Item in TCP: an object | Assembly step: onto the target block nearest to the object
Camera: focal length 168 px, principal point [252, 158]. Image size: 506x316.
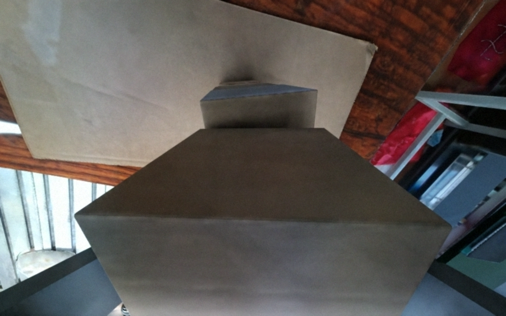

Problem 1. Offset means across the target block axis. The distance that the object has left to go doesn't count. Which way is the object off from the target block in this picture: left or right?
left
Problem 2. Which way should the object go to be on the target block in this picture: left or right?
right
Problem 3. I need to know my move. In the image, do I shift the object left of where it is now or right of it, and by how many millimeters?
Right of it, 7.3 mm
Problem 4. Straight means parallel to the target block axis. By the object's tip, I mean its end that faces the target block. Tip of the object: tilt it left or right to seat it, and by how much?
Left by 10°
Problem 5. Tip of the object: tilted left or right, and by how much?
Right by 10°
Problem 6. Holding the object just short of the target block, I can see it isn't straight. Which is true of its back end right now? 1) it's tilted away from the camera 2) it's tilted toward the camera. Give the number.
2
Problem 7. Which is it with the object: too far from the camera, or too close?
Too far from the camera, 12.0 mm.
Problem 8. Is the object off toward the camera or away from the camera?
away from the camera
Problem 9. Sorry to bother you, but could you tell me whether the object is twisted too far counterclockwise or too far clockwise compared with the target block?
Clockwise
